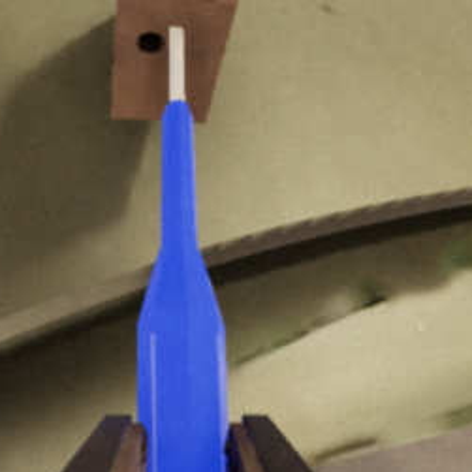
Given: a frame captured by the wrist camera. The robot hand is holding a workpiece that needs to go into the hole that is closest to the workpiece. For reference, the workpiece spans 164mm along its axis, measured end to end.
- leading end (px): (176,27)
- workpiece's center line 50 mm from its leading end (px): (178,197)
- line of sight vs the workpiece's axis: 39°
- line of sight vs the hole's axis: 35°

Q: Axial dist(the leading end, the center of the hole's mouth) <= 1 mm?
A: yes
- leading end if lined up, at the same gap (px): (150,43)
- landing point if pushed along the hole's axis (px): (176,26)

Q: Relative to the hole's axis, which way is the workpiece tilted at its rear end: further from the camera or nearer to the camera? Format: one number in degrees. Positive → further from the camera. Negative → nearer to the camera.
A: 6

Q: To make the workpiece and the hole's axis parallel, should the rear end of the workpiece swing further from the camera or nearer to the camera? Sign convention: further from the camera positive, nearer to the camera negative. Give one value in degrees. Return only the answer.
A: -6

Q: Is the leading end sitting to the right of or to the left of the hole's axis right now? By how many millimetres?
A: right, 6.0 mm

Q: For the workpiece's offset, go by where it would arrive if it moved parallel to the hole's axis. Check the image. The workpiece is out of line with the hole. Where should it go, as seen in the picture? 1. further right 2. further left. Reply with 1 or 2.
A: 2

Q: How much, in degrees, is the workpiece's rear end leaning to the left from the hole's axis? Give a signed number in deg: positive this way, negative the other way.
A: 0

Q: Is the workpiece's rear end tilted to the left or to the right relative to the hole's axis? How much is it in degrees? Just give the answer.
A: 0°

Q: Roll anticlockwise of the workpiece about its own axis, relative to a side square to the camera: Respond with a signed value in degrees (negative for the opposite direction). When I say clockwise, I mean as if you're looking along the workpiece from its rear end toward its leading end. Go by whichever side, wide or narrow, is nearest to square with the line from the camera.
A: -8

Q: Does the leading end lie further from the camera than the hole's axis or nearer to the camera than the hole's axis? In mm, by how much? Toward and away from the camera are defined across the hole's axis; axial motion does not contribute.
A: nearer, 4.9 mm

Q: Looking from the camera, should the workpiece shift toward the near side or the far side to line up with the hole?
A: Far side
